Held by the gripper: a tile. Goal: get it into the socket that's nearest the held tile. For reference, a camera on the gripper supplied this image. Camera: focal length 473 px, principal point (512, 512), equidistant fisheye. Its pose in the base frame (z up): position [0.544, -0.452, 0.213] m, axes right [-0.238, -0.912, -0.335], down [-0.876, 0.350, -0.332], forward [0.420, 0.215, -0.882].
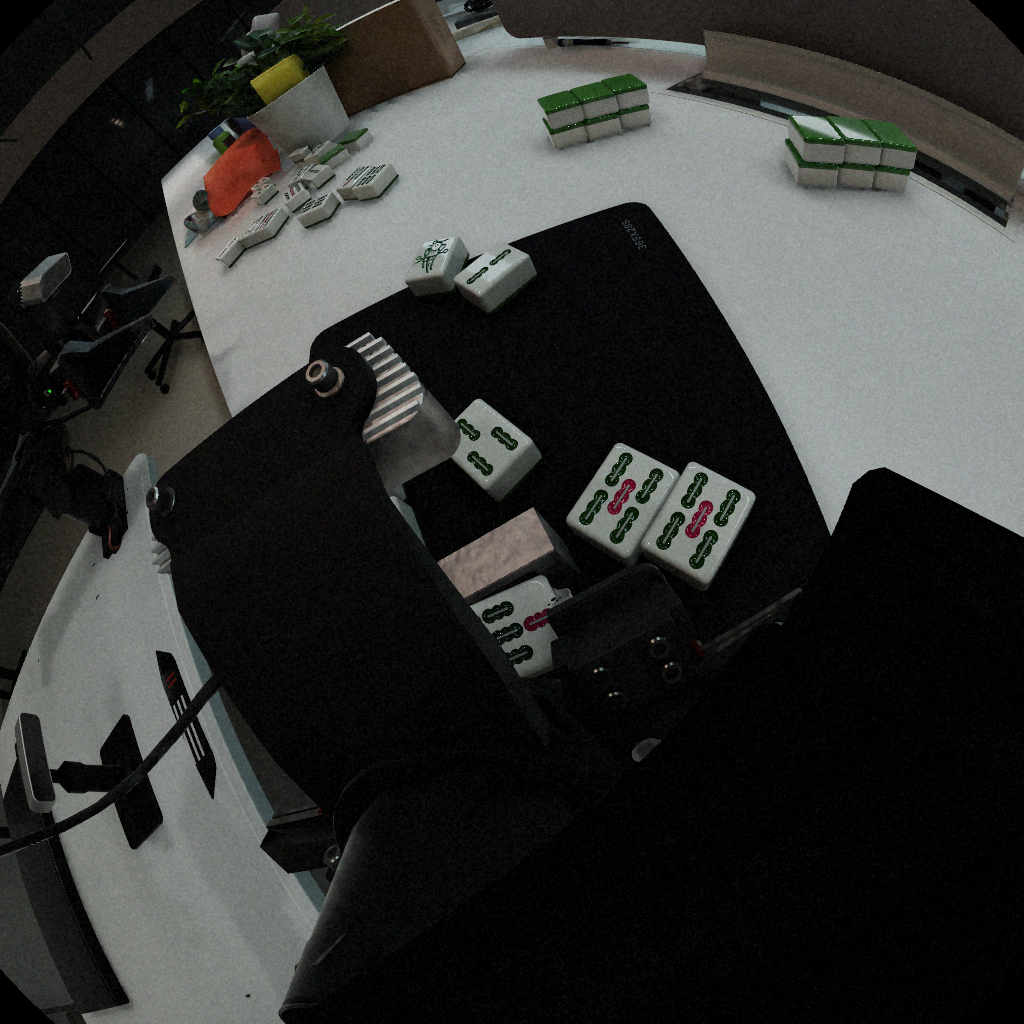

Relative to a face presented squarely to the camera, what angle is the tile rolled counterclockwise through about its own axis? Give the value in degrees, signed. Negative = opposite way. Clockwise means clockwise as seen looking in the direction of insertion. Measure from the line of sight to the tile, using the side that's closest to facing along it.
4
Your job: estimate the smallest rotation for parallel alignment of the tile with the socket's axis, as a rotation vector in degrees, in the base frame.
[0, 1, 0]
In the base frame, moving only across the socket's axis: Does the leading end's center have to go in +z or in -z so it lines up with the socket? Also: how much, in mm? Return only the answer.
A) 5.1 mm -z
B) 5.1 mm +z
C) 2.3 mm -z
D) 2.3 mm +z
A
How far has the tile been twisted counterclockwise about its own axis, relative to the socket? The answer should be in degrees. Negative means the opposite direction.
-13
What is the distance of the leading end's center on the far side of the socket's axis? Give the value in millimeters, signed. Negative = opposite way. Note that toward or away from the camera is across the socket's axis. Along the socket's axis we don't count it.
-5.5
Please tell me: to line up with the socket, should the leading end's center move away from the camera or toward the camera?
away
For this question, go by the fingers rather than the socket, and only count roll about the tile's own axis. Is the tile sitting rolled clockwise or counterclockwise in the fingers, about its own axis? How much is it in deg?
12° clockwise
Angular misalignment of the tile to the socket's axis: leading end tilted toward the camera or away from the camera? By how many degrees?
1° toward
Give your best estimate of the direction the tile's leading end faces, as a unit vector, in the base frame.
[0.99, 0.16, 0.02]
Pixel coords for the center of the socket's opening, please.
(493, 602)
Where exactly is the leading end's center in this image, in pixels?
(495, 601)
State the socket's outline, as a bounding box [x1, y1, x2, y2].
[434, 569, 549, 629]
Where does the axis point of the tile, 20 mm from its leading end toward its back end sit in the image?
(514, 647)
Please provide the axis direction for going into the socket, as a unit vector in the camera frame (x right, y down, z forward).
[-0.38, -0.81, 0.45]
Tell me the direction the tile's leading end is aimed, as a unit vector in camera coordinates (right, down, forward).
[-0.38, -0.81, 0.44]
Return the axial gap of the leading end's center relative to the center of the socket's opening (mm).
1.9
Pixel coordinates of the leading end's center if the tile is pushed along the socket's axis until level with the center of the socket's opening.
(493, 597)
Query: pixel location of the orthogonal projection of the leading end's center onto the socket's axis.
(495, 606)
